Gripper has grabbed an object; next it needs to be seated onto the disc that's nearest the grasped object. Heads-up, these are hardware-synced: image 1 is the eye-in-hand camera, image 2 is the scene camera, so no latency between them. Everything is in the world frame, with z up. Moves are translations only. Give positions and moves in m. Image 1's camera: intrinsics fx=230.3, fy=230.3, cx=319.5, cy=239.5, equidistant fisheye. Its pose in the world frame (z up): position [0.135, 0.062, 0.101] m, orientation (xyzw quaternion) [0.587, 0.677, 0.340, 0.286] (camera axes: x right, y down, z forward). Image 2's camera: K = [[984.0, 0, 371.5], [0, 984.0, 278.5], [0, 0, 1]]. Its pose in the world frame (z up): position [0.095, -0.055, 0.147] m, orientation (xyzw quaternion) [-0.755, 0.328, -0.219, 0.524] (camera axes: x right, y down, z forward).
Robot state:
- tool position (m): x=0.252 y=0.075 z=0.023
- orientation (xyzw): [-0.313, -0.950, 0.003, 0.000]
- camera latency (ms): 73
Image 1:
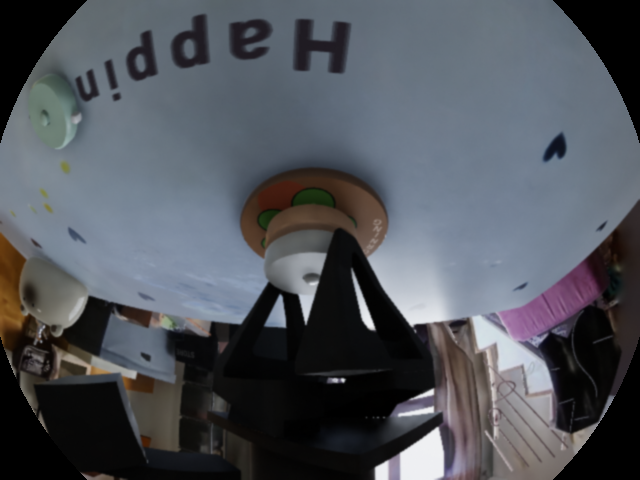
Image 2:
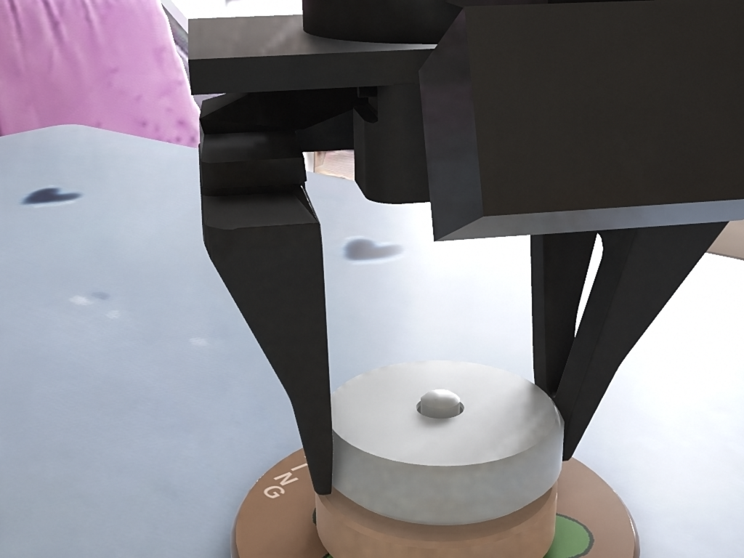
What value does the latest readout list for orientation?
[-0.313, -0.950, 0.003, 0.000]

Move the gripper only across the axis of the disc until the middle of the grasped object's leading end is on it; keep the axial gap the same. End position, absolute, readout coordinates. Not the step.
x=0.250 y=0.074 z=0.023
